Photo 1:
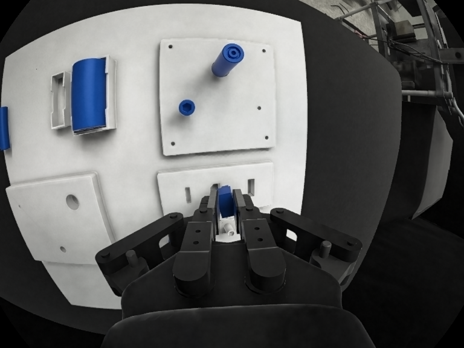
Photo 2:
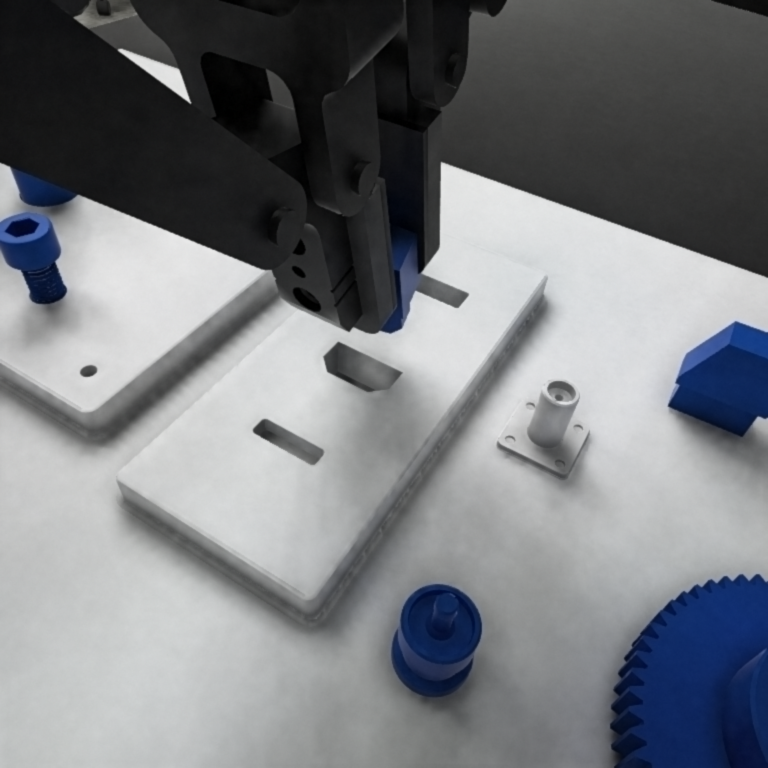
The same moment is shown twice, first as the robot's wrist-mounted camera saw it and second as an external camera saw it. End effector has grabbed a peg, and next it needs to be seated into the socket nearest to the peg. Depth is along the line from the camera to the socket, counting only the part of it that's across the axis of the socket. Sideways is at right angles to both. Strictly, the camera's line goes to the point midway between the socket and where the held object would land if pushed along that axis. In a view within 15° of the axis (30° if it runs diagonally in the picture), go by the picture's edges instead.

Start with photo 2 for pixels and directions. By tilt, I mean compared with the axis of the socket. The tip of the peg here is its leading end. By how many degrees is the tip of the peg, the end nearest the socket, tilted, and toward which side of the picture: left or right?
7.2° to the right
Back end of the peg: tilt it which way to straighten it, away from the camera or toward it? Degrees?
Away from the camera, 11.4°
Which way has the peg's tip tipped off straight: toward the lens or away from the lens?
Away from the lens, by 11.4°.
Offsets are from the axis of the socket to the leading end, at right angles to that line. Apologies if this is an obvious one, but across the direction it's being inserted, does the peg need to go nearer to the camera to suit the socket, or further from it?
nearer
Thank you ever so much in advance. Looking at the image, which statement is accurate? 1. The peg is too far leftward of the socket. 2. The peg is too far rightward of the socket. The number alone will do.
2
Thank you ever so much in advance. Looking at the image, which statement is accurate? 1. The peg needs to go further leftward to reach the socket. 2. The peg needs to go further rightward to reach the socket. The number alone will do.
1
